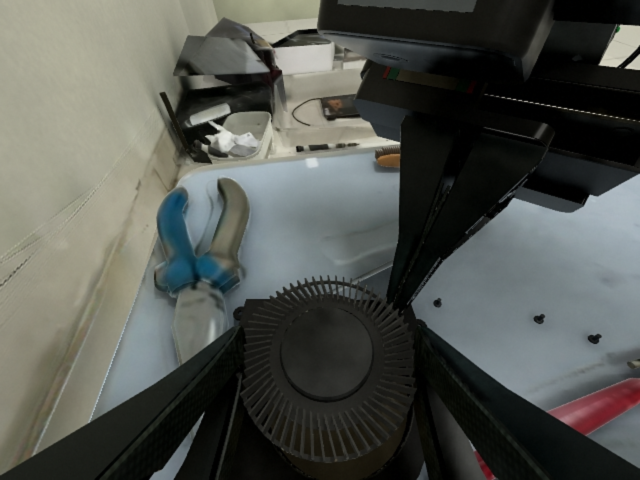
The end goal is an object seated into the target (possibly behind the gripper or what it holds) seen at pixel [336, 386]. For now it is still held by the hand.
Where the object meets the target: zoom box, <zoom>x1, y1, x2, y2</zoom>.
<zoom>200, 180, 500, 480</zoom>
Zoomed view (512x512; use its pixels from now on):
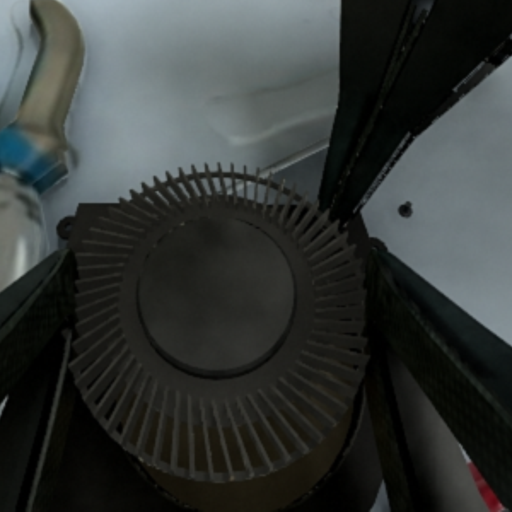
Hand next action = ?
Shift the object 2.5 mm to the right and 2.8 mm toward the viewer. Then slide it straight in.
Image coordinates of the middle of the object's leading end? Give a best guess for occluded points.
(216,296)
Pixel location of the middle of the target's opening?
(232,351)
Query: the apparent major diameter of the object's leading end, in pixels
309 px
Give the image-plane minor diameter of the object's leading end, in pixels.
302 px
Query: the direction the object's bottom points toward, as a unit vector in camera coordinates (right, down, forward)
[0.04, 0.69, 0.73]
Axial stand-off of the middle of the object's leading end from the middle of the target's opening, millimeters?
Unclear when looking along the axis: roughly 24 to 38 mm. A side view would settle it.
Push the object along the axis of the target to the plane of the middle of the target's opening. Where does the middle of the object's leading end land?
(221,339)
